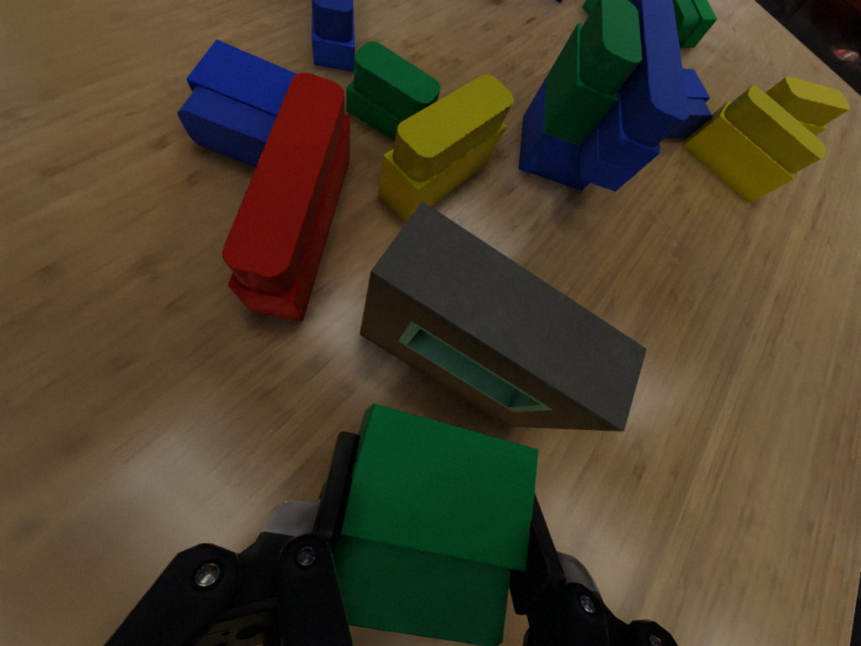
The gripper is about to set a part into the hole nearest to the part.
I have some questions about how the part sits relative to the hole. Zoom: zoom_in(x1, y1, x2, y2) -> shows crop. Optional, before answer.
zoom_in(230, 186, 690, 646)
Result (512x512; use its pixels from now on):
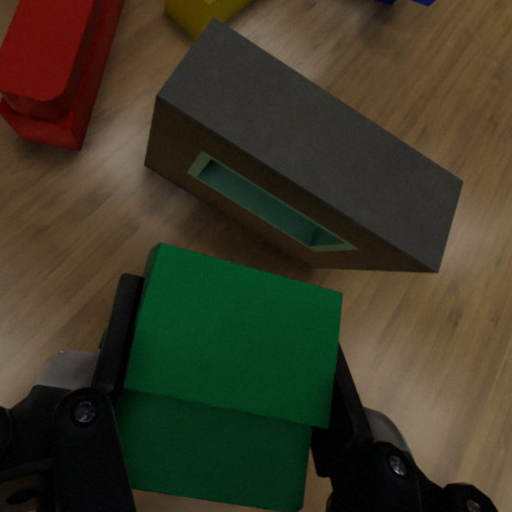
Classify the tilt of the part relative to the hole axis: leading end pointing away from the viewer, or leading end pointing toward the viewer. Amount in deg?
toward, 1.3°
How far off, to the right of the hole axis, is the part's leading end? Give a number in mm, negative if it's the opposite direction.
2
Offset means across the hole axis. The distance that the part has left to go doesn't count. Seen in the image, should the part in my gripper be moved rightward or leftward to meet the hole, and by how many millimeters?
Leftward, 2 mm
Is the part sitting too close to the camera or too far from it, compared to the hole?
Too close
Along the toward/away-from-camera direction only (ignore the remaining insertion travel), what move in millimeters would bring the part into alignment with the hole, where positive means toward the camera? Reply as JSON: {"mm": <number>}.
{"mm": -20}
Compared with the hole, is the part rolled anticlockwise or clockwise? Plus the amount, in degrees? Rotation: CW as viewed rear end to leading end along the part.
clockwise, 0.6°
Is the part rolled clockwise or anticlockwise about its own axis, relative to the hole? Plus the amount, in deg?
clockwise, 0.6°
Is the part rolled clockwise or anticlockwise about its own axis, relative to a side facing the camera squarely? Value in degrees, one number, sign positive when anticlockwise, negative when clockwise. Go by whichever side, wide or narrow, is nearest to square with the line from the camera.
-17.9
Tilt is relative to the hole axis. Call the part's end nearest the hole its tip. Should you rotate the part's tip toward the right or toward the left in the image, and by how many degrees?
Toward the right, 15.2°
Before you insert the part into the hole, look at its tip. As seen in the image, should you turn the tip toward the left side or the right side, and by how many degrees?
The right side, 15.2 degrees
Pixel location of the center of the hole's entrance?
[265, 207]
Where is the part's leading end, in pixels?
[240, 269]
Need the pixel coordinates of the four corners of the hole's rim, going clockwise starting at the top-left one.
[211, 158], [346, 243], [308, 246], [196, 176]
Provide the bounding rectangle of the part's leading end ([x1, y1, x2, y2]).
[150, 241, 344, 293]
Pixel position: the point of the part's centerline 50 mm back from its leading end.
[205, 439]
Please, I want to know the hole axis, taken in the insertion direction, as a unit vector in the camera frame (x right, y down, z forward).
[0.47, -0.80, 0.37]
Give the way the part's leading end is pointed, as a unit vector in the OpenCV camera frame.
[0.23, -0.90, 0.38]
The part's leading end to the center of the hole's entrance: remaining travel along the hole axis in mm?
31 mm
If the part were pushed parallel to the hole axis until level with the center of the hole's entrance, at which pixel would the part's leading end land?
[277, 195]
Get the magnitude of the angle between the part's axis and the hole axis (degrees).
15.3°
